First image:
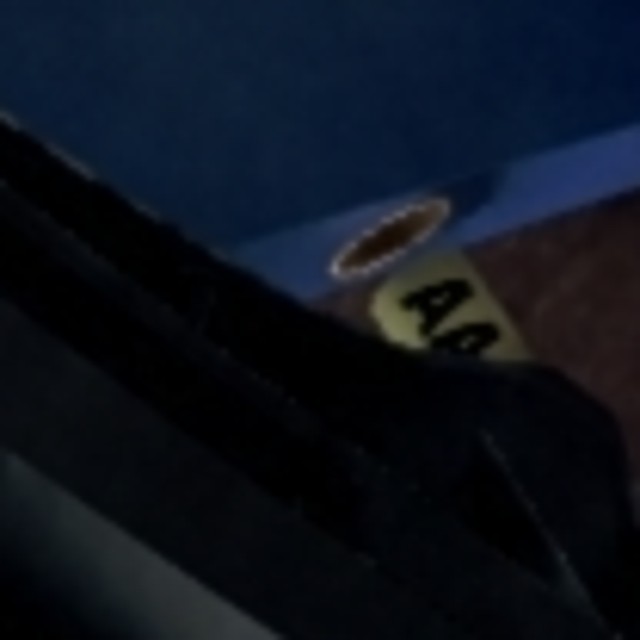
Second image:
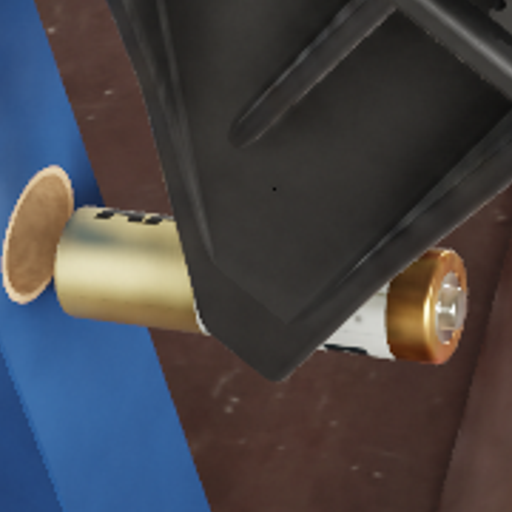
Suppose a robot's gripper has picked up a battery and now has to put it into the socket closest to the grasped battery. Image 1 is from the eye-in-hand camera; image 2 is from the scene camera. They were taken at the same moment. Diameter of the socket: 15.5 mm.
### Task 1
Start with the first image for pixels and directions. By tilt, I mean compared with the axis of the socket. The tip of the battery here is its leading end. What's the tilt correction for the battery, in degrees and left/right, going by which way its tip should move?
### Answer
2.8° right

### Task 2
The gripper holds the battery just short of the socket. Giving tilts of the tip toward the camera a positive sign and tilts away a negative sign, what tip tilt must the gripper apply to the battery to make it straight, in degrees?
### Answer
+8.3°

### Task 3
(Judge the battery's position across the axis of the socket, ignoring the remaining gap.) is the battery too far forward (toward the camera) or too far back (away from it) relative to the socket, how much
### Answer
too far back, 2 mm

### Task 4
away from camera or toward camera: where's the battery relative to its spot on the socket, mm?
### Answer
away from camera, 2 mm
